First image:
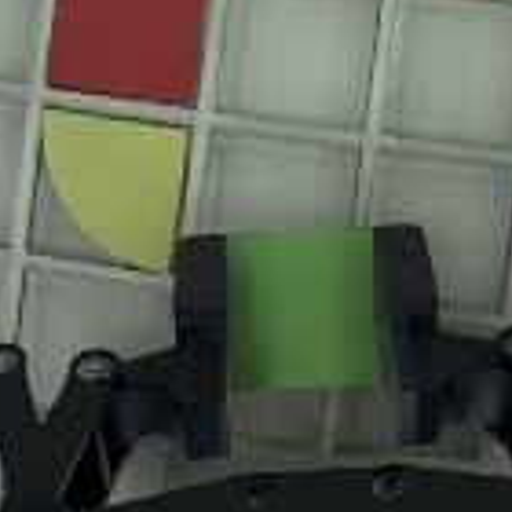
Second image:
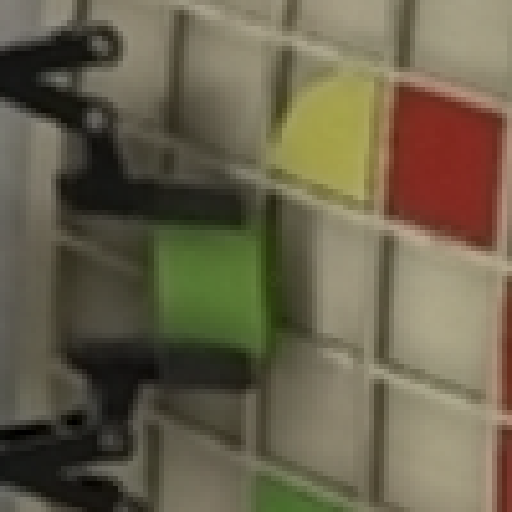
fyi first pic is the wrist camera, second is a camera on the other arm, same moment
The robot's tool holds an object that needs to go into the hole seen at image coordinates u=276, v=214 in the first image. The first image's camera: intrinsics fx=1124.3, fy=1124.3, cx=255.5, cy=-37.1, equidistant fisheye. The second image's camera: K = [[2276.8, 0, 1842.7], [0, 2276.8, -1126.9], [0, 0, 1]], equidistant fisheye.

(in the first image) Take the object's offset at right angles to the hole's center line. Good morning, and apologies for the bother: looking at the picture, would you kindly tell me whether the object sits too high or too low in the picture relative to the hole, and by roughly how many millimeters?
Too low, by 14 mm
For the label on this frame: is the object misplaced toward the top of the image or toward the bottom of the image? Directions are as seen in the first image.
Bottom
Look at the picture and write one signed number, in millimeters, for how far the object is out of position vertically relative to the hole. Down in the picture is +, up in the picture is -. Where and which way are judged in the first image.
+14 mm
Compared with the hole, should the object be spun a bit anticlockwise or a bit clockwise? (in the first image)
clockwise
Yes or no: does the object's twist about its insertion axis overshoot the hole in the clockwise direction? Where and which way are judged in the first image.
No
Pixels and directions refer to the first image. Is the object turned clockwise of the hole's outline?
No.
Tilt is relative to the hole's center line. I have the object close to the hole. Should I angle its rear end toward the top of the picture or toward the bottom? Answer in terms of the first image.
Bottom
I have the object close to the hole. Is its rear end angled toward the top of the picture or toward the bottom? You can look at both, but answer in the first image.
Top
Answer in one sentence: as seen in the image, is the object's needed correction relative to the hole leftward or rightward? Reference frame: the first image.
Its needed correction is leftward.
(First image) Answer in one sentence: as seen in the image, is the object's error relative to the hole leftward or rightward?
Its error is rightward.
